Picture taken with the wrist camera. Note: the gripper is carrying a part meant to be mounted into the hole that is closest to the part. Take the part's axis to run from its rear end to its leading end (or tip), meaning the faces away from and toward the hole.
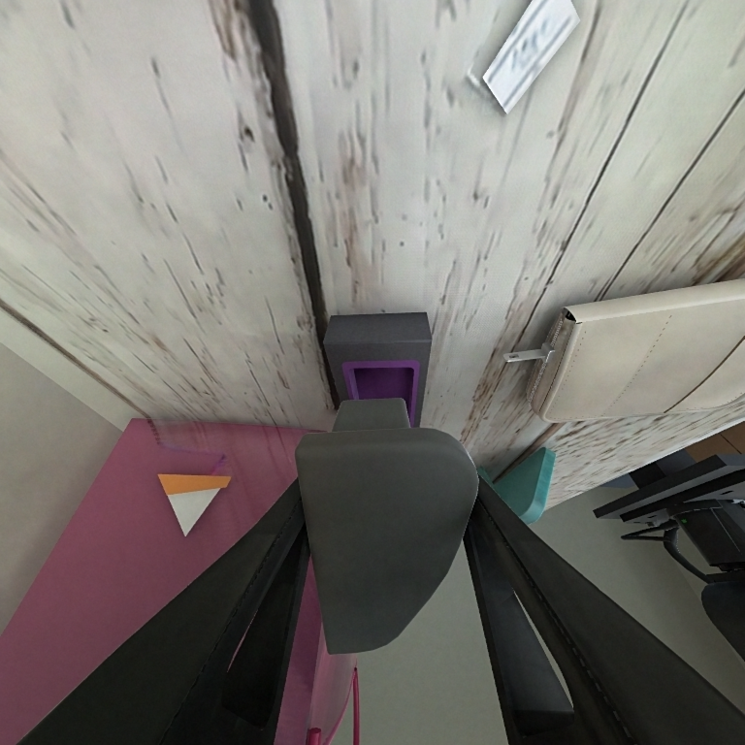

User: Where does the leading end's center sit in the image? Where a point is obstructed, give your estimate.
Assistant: (376, 450)
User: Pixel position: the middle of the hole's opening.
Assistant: (383, 405)
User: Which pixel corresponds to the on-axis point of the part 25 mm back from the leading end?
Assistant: (375, 483)
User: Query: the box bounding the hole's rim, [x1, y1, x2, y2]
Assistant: [347, 367, 414, 432]
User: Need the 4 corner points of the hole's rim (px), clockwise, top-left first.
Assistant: (347, 368), (414, 367), (409, 432), (360, 432)
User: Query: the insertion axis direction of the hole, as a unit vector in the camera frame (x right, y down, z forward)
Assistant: [0.04, -0.73, 0.69]
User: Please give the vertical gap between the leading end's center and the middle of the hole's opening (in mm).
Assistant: 32.7
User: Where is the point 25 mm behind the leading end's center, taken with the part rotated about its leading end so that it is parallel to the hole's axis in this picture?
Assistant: (374, 496)
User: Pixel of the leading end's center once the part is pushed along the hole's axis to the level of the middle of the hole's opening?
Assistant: (377, 405)
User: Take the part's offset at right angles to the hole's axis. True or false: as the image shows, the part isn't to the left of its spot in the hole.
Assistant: False
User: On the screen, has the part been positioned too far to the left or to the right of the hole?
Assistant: It has been positioned too far to the left.
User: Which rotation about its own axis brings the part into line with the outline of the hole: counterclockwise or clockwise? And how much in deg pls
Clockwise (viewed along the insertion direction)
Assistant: 1° clockwise
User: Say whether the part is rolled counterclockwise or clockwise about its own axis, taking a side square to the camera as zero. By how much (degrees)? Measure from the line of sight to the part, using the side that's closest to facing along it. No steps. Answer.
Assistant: 5° counterclockwise
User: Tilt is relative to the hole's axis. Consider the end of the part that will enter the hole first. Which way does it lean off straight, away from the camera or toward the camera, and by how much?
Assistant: Away from the camera, 26°
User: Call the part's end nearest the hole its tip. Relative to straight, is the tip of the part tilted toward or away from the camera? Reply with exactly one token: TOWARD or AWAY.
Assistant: AWAY
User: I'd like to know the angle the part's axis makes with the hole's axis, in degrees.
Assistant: 26
